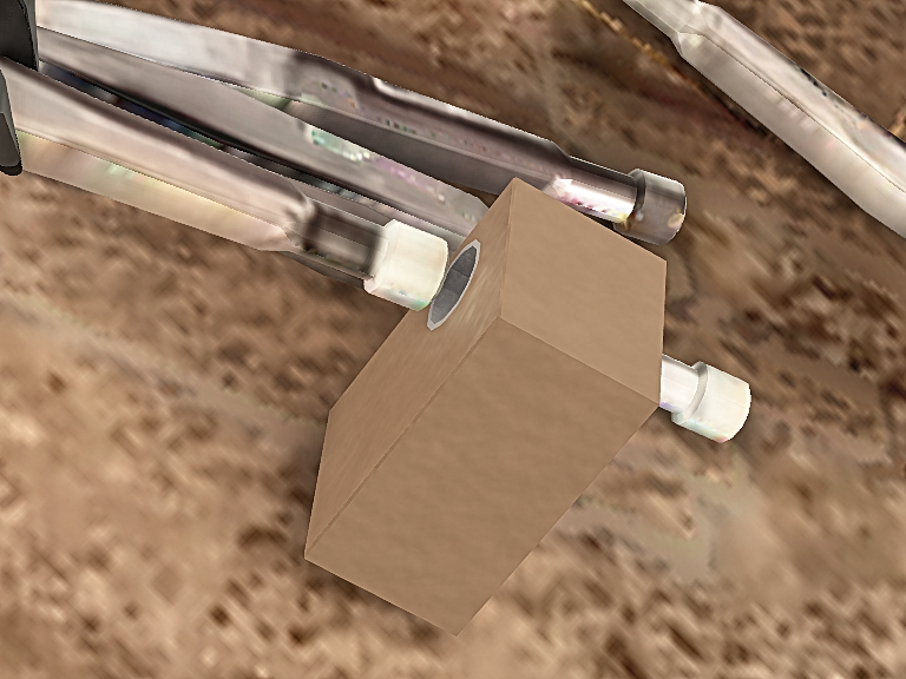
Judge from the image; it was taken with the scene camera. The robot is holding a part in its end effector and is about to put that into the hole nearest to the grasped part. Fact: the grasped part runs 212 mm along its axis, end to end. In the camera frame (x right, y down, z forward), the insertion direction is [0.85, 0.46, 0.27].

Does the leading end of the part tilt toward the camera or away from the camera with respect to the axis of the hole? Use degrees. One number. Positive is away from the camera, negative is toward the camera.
5
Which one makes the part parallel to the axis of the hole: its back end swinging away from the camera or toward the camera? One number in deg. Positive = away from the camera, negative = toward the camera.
5
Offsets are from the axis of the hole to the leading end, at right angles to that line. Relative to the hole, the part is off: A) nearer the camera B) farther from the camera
B
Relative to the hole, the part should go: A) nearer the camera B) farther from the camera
A
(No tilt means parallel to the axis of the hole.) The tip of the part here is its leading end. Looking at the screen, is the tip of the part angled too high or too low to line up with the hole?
Too high
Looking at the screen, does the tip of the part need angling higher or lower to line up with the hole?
Lower
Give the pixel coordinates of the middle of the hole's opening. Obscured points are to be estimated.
(453, 284)
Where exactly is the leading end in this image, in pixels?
(435, 277)
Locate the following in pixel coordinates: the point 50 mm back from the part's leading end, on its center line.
(263, 210)
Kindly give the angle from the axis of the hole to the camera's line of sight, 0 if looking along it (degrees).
75°
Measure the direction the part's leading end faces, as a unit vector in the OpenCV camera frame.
[0.88, 0.33, 0.34]
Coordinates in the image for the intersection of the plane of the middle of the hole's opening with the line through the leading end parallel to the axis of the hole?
(442, 281)
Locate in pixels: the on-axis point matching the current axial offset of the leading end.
(446, 281)
